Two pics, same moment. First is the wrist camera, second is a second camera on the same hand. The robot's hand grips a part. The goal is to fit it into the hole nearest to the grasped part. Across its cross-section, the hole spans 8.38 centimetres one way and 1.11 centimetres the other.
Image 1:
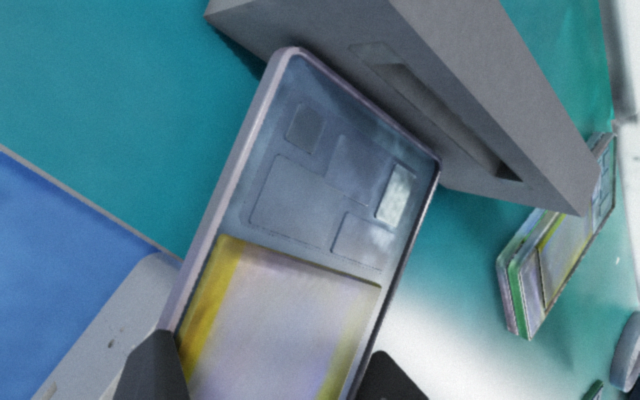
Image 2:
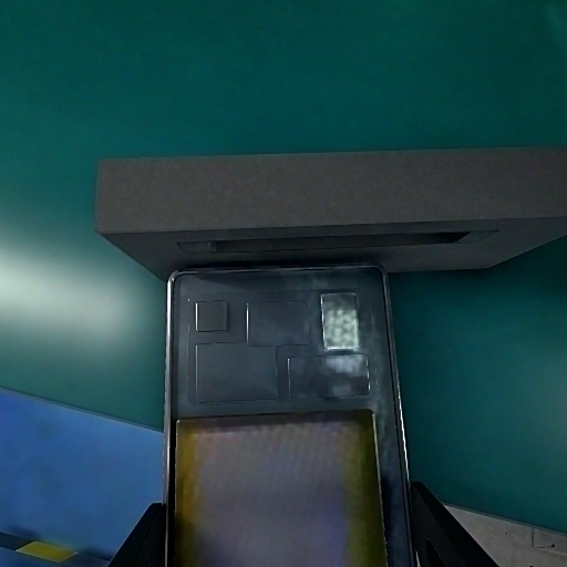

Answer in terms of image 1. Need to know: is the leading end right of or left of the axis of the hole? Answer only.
Left
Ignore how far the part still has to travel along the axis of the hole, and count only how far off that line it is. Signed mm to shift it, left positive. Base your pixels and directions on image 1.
-27.1 mm
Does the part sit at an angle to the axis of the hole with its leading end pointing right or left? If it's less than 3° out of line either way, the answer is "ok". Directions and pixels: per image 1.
ok
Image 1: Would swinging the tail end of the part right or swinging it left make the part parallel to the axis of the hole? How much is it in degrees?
0.3° right
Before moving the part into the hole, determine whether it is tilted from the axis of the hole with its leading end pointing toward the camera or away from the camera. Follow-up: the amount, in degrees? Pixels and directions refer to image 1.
0.8° away
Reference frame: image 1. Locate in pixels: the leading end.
(377, 111)
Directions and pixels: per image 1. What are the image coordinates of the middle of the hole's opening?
(461, 134)
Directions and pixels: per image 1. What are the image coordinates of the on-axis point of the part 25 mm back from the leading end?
(348, 183)
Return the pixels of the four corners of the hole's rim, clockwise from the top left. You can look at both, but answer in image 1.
(368, 64), (402, 62), (524, 182), (496, 177)
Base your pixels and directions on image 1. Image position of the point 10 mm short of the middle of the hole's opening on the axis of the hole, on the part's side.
(449, 163)
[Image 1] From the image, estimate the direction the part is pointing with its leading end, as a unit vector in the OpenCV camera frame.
[0.38, -0.92, 0.07]
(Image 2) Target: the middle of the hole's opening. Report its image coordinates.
(338, 242)
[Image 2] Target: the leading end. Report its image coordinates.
(278, 266)
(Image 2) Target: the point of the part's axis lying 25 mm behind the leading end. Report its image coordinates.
(281, 333)
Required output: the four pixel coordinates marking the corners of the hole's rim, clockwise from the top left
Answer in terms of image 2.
(206, 242), (471, 231), (454, 242), (211, 252)
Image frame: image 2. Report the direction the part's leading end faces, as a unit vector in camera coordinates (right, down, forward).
[-0.04, -0.98, 0.21]
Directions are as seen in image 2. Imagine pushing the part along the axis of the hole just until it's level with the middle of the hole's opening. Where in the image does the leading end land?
(278, 260)
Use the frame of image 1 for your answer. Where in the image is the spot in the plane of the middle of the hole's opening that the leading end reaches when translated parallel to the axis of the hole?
(380, 104)
